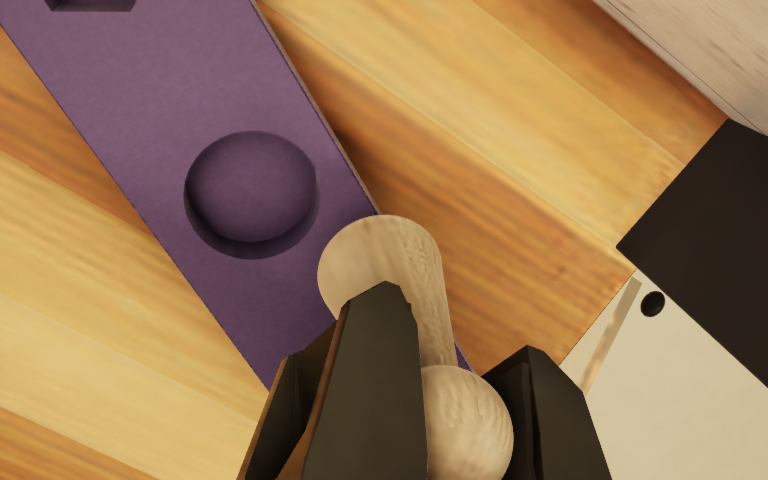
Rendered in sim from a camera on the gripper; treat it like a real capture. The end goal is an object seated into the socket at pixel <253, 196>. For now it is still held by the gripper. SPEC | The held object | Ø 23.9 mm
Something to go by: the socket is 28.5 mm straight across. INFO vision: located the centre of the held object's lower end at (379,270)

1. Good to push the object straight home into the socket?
Not yet. Tilt the object's tail end 4 degrees closer to the camera, pivoting on its leading end. Shift the object 0.0202 m left and 0.0121 m closer to the camera. Then push it straight in.

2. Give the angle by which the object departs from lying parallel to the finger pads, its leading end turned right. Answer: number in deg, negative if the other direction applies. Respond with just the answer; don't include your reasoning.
2

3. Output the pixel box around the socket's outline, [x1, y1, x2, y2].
[183, 130, 320, 259]

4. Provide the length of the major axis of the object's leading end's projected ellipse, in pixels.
125 px

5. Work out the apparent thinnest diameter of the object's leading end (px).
108 px

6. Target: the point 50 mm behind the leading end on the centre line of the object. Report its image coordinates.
(440,436)

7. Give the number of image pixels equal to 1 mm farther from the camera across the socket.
4.5

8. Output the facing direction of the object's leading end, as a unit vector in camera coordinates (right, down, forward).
[-0.18, -0.44, 0.88]

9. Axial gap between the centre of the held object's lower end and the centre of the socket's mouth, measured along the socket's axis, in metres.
0.0258 m

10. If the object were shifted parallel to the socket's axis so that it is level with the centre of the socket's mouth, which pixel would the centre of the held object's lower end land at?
(359,222)

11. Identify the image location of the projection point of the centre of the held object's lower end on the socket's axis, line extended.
(258,242)
